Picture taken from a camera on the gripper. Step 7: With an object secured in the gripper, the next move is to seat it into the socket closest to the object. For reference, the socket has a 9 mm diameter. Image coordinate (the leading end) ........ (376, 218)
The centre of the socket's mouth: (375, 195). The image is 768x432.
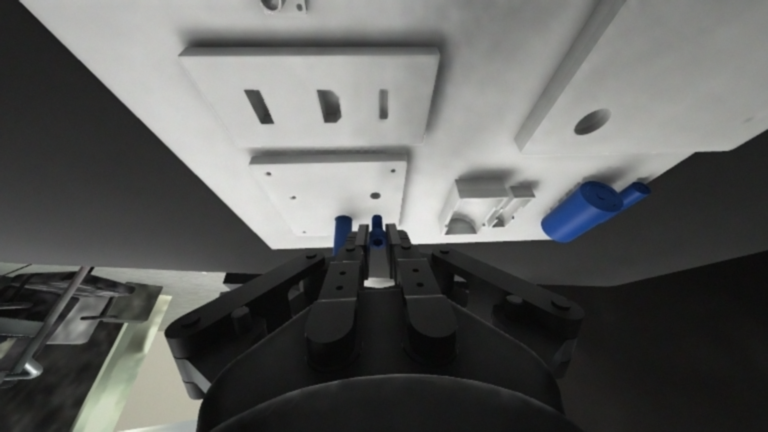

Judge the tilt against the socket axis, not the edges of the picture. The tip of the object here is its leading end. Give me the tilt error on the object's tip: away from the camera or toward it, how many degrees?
Away from the camera, 23°
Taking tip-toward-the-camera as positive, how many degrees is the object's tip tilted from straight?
-23 degrees
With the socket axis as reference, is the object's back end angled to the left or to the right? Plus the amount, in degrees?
0°
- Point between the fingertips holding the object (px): (377, 240)
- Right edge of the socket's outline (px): (380, 195)
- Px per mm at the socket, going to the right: 1.2
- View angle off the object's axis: 36°
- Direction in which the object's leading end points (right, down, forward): [-0.05, -0.58, 0.81]
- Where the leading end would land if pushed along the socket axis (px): (376, 195)
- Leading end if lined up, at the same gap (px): (376, 218)
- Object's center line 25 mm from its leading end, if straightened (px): (377, 247)
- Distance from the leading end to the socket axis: 0.1 cm
